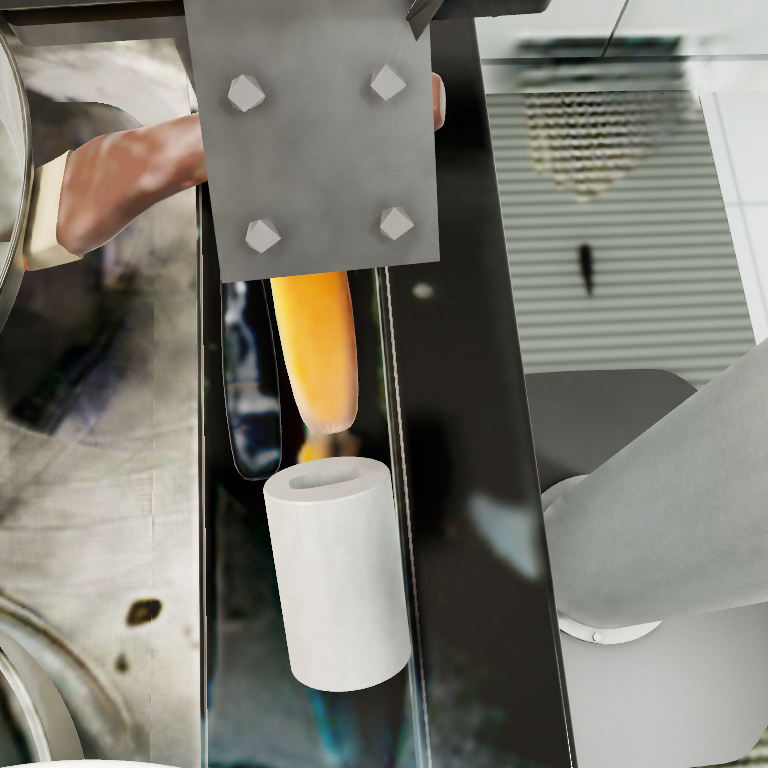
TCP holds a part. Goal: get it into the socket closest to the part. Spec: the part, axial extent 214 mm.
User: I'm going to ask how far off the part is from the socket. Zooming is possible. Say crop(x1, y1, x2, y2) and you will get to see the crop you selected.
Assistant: crop(150, 260, 480, 590)
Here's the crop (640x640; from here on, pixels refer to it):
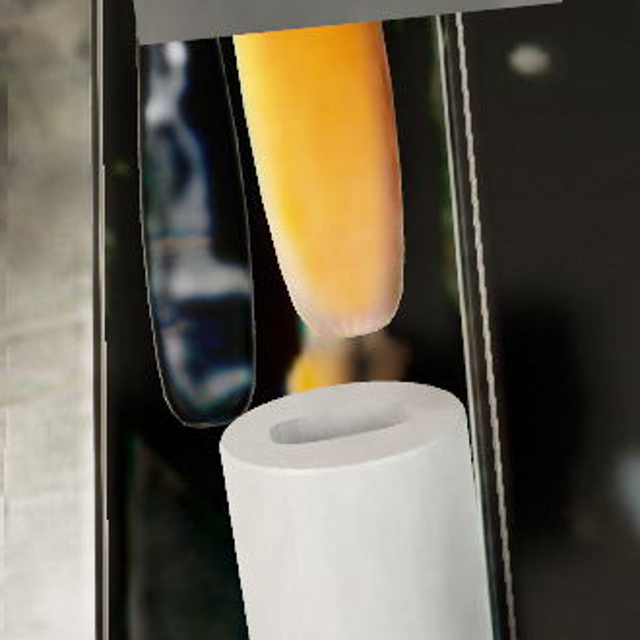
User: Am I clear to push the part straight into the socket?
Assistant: No. Tilt the part's back end 3° toward the viewer, pivoting on its leading end. Move the part 2.9 mm to the left and 0.6 mm toward the viewer. Then guide it straight in.
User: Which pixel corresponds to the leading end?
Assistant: x=354, y=331
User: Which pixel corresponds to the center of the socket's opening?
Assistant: x=342, y=422
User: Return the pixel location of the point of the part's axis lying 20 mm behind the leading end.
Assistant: x=327, y=168
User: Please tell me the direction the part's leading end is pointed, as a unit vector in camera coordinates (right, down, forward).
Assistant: [0.15, 0.97, 0.19]
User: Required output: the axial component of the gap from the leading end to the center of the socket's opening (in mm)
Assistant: 10.9 mm
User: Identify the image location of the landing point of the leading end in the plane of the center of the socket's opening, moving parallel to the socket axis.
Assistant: x=365, y=417
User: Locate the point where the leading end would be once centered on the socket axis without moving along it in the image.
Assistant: x=330, y=336
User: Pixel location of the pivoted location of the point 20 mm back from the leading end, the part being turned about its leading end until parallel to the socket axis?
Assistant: x=332, y=168
